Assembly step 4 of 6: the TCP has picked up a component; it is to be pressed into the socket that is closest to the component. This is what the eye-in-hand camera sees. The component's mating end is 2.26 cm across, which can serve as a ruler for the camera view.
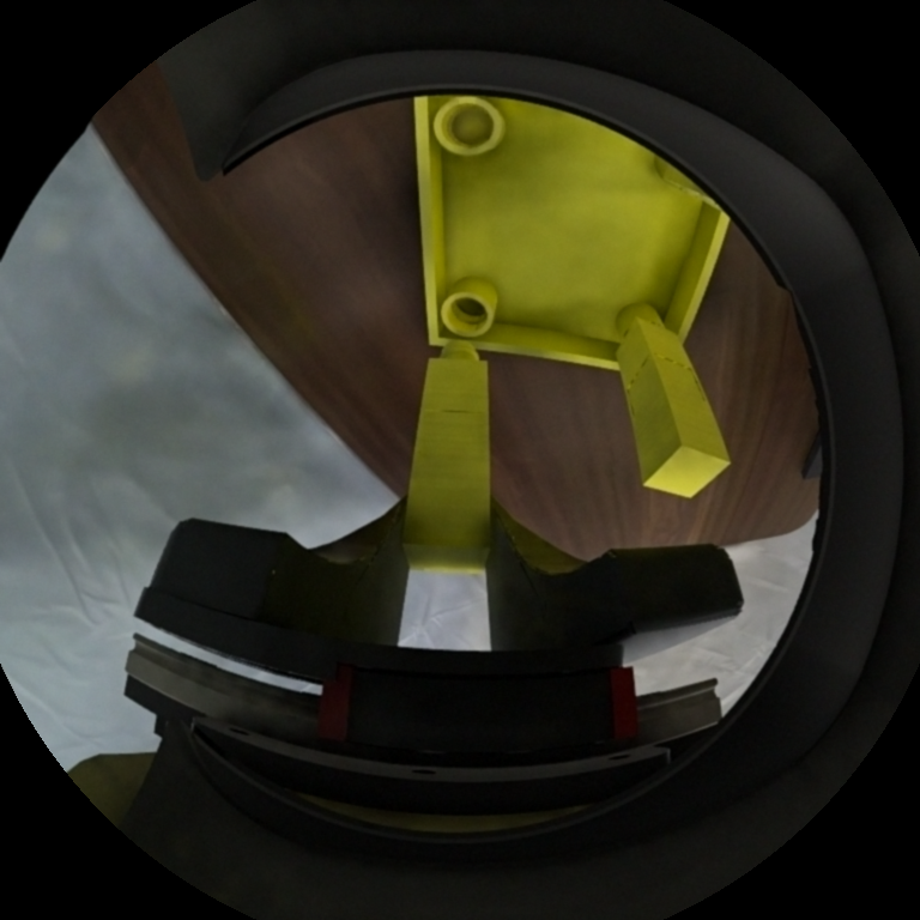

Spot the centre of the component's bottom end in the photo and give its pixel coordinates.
(458, 353)
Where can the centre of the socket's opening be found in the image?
(466, 315)
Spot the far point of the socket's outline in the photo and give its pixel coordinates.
(461, 331)
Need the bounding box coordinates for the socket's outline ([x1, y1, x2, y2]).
[446, 297, 487, 332]
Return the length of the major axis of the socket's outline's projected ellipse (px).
41 px
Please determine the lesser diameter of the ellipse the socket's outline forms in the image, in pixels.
34 px
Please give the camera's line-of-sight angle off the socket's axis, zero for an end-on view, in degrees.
31 deg
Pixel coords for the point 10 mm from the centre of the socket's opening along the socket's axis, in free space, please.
(464, 323)
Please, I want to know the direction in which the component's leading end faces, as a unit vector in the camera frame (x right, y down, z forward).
[0.04, -0.81, 0.58]
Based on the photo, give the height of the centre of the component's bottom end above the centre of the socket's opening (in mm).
20 mm
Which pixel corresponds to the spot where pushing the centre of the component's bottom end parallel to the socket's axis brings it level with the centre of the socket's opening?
(464, 335)
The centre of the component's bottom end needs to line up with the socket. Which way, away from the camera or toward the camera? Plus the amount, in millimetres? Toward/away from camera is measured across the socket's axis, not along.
toward, 15 mm
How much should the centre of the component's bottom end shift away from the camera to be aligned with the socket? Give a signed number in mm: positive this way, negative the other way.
-15
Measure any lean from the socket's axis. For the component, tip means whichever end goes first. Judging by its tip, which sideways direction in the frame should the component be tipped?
Right
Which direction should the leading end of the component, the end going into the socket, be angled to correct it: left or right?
right
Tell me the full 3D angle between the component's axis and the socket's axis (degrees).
8 deg
